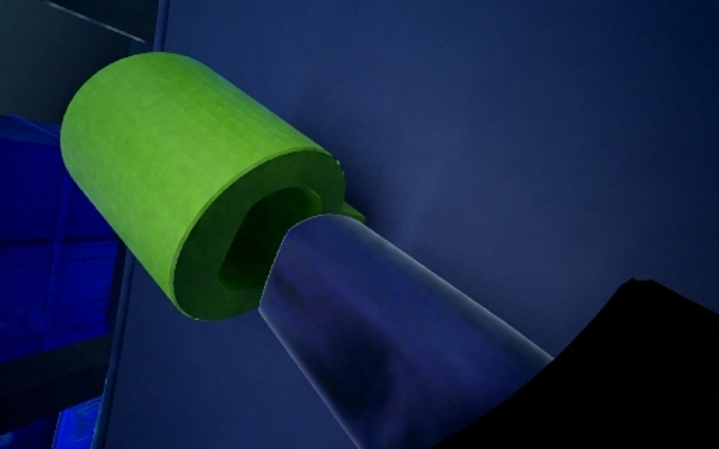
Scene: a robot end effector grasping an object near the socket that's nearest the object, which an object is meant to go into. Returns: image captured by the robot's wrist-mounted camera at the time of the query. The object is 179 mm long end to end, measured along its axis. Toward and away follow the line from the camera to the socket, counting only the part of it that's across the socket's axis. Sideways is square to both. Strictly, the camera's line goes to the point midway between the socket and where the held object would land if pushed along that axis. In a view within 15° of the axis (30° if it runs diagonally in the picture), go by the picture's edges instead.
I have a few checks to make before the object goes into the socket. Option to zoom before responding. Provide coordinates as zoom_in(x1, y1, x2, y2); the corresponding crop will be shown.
zoom_in(160, 70, 490, 400)
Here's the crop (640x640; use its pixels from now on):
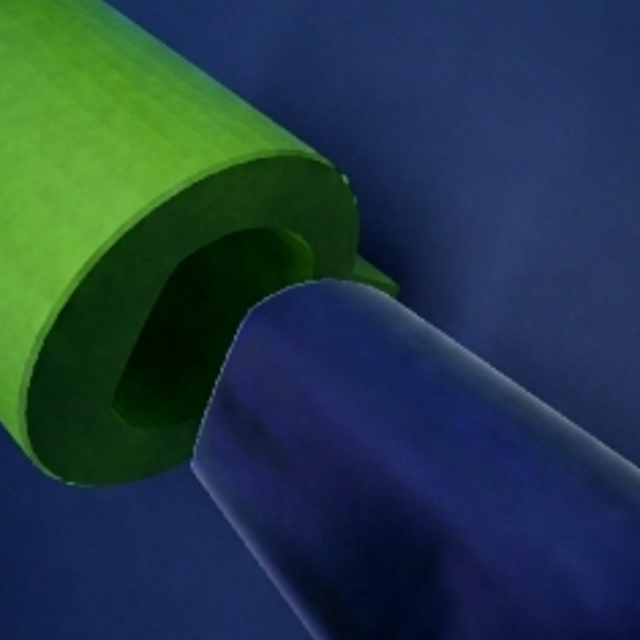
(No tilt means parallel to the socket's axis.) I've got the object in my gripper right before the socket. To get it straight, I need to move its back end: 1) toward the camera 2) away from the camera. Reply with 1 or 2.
2
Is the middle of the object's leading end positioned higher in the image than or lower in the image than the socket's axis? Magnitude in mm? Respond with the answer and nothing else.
Higher, 1.7 mm
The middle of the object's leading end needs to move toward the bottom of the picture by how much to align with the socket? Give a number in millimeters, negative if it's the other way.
1.7
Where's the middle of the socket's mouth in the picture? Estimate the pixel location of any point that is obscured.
(220, 331)
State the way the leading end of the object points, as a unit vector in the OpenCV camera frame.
[-0.61, -0.43, 0.66]
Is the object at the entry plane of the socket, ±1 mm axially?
No
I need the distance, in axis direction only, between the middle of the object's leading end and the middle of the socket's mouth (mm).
14.1 mm
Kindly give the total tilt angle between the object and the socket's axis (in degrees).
19 degrees
